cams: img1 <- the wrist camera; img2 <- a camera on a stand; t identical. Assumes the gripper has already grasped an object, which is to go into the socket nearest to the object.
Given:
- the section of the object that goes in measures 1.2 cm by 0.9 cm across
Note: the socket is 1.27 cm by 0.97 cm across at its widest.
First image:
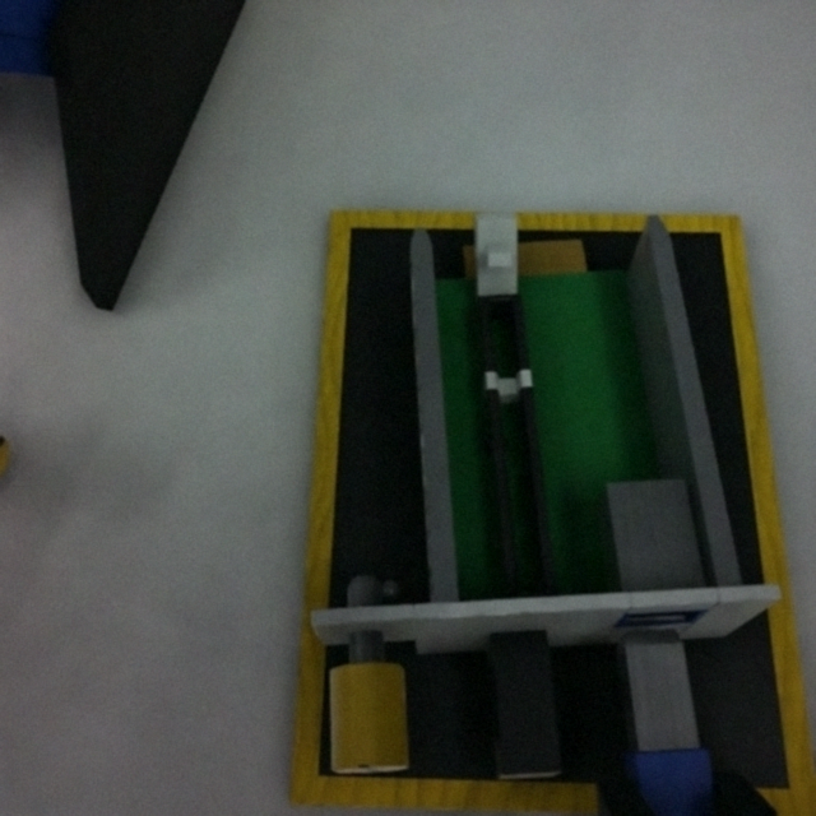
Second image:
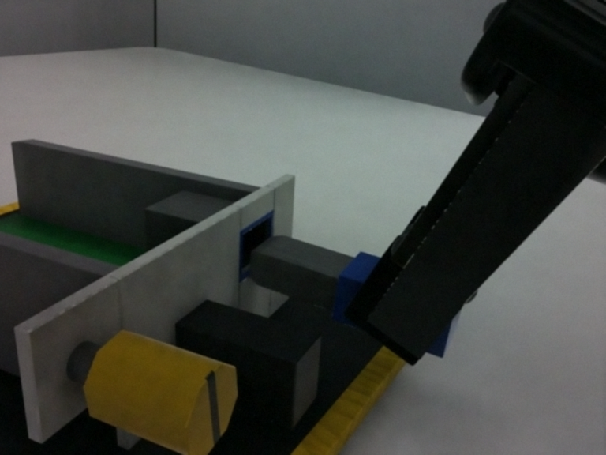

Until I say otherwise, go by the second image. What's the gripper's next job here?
Tilt the object's tail end 3 degrees up in the image and 2 degrees closer to the camera, pivoting on its leading end. Shift the object 2.3 mm up in the image and 2.1 mm farther from the camera. Then slide it straight in.
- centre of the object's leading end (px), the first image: (646, 632)
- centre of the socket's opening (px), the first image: (660, 618)
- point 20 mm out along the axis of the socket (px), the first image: (677, 720)
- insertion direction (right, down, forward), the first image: [-0.05, -0.91, 0.42]
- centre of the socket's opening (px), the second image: (257, 245)
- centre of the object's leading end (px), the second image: (259, 256)
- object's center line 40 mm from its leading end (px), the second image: (416, 307)
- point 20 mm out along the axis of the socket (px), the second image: (330, 264)
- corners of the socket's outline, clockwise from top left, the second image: (243, 235), (270, 218), (268, 255), (243, 275)
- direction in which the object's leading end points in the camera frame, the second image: [-0.90, -0.27, 0.34]
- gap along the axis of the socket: 2.4 mm
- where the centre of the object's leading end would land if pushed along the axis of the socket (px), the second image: (251, 254)
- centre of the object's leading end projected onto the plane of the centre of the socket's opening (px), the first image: (645, 620)

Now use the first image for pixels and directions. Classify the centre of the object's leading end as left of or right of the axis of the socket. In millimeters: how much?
left, 3.1 mm

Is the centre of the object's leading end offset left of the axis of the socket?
yes

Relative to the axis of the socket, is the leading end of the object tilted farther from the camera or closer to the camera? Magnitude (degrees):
closer, 4 degrees

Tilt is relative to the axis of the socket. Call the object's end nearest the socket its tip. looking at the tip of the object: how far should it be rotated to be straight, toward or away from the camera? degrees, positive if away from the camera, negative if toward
+4°
